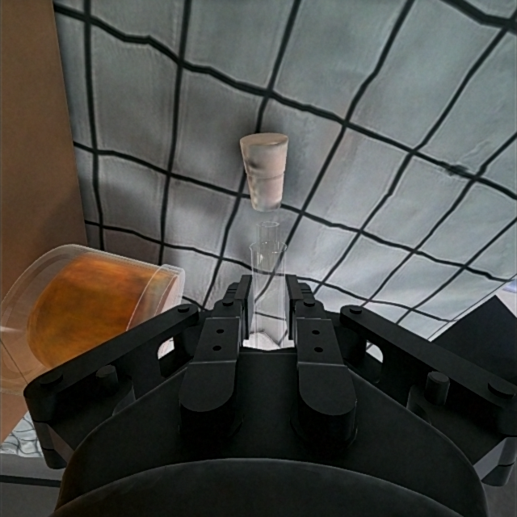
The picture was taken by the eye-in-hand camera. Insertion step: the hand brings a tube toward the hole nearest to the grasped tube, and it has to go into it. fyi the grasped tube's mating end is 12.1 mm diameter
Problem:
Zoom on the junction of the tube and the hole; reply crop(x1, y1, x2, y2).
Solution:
crop(200, 160, 330, 290)
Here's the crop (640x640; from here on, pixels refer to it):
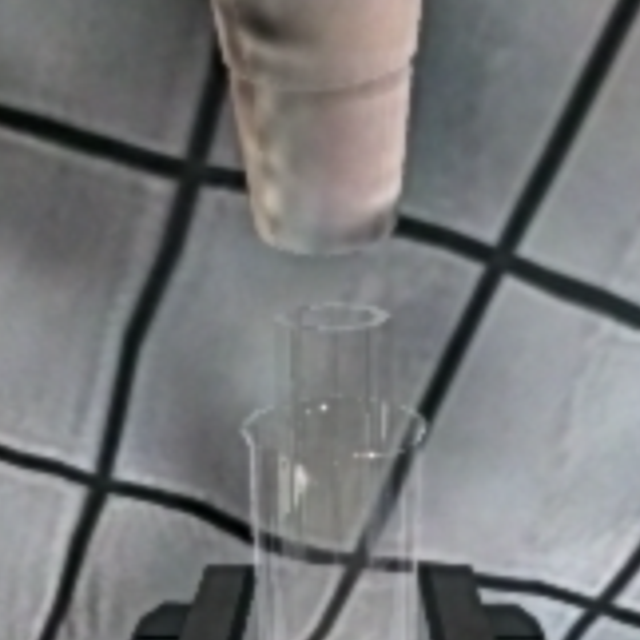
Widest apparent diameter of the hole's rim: 127 px
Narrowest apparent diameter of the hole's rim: 57 px
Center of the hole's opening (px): (326, 223)

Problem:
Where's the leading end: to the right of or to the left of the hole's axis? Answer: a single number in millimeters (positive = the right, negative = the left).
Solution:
0.2
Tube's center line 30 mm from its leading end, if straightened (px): (340, 526)
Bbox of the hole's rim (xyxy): [262, 195, 389, 252]
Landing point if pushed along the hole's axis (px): (328, 222)

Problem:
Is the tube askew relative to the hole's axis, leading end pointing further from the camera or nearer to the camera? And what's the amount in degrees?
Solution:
Further, 17 degrees

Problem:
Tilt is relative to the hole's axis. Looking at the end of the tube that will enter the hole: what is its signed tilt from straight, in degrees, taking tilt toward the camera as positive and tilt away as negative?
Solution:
-17°
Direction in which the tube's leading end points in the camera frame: [-0.03, -0.93, -0.36]
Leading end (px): (332, 316)
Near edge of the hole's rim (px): (327, 253)
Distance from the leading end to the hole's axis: 0.2 mm
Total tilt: 17 degrees
